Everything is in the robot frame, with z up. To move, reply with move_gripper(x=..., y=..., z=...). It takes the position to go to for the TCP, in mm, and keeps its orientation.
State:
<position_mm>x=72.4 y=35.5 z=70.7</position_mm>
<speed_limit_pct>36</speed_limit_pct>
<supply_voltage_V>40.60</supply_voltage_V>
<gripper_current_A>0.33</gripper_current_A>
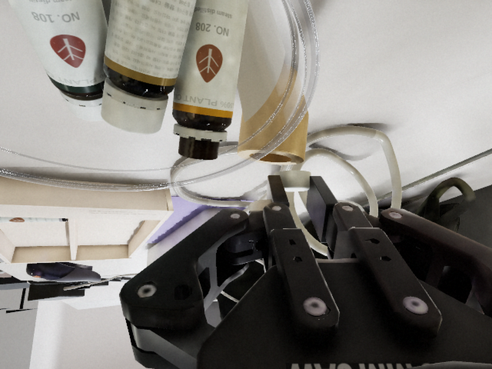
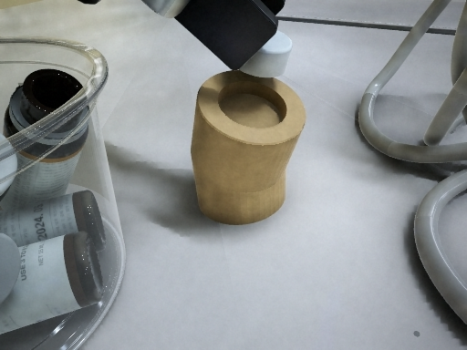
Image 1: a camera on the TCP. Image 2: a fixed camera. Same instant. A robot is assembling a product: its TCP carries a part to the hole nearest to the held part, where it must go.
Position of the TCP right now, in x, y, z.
x=72.4 y=35.5 z=70.7
